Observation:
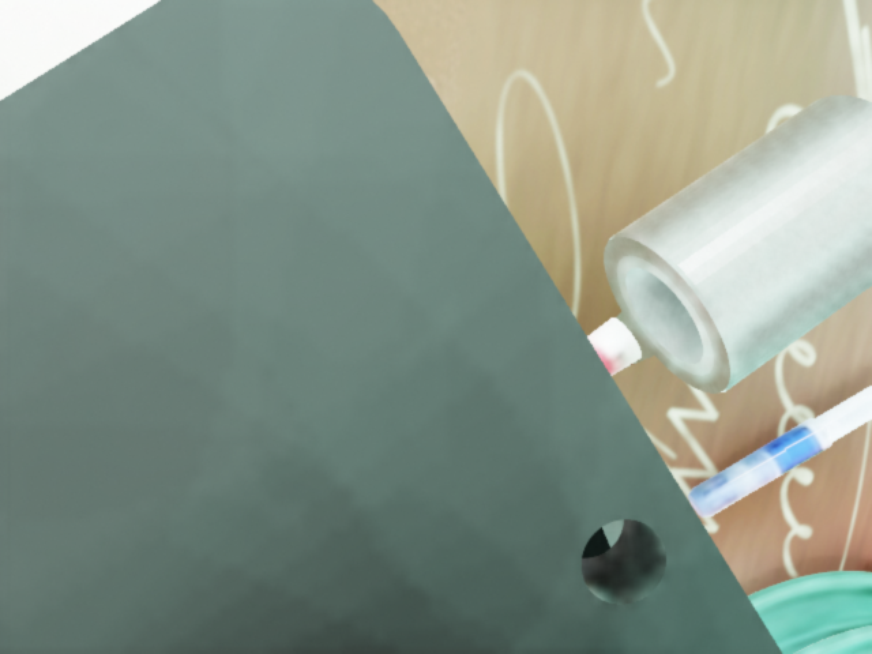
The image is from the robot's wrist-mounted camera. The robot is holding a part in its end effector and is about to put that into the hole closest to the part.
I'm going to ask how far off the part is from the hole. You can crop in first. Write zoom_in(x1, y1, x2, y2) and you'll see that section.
zoom_in(550, 240, 740, 430)
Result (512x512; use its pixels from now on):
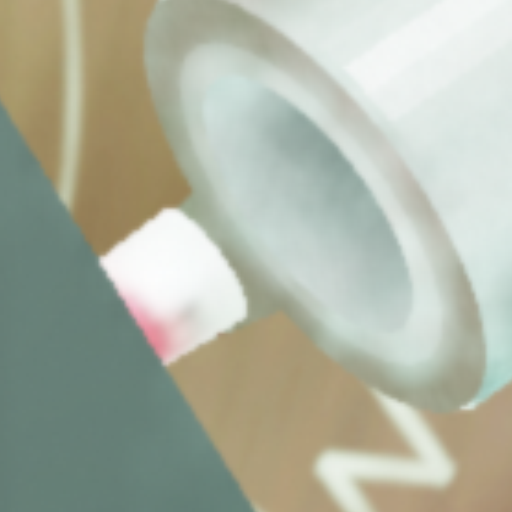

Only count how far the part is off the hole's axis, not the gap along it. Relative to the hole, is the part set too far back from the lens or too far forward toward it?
Too far back from the lens, 4.3 mm.

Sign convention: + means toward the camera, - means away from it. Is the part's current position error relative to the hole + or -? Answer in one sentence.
The error is -.

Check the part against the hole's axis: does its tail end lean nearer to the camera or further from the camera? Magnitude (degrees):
further, 3 degrees

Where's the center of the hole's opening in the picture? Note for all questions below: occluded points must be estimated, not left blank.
(304, 205)

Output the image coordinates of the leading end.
(204, 264)

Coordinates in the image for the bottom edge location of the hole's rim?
(398, 331)

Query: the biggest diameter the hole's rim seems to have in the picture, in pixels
312 px

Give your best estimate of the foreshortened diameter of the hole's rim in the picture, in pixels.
117 px

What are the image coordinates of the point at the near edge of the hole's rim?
(356, 169)

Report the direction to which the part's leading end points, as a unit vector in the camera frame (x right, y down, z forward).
[0.83, -0.55, 0.11]

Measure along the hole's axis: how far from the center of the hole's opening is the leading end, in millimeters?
5.9 mm

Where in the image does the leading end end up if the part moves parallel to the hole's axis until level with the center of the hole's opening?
(278, 213)

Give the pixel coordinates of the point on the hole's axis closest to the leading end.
(228, 257)

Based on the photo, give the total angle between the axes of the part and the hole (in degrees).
3 degrees
